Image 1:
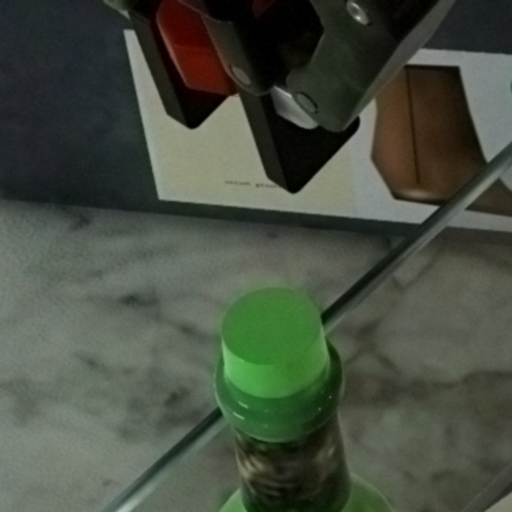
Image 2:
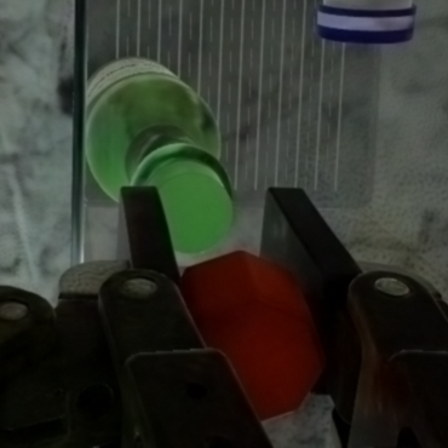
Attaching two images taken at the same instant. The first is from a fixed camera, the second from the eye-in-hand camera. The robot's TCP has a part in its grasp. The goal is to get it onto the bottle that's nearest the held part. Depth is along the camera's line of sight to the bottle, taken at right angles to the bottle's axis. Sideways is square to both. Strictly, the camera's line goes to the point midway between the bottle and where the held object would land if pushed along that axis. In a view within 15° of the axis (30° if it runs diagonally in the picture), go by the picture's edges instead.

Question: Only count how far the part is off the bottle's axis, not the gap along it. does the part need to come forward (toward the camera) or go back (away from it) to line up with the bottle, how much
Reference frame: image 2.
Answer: back, 7.0 mm
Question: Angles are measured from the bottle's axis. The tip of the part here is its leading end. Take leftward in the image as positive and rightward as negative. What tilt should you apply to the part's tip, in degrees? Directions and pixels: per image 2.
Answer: 5.2°
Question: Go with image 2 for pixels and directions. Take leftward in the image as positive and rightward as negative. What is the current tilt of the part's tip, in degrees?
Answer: -5.2°
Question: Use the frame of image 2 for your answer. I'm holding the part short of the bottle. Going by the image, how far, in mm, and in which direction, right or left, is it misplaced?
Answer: 2.1 mm, left
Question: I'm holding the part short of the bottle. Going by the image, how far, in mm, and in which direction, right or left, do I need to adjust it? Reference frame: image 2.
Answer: 2.1 mm, right
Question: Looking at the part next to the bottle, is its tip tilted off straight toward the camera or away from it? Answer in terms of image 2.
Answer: Its tip is tilted off toward the camera.
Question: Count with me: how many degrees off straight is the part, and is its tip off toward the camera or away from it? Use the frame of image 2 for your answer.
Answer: 9.3 degrees, toward the camera.
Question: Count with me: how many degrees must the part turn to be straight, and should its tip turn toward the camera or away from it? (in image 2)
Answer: 9.3 degrees, away from the camera.
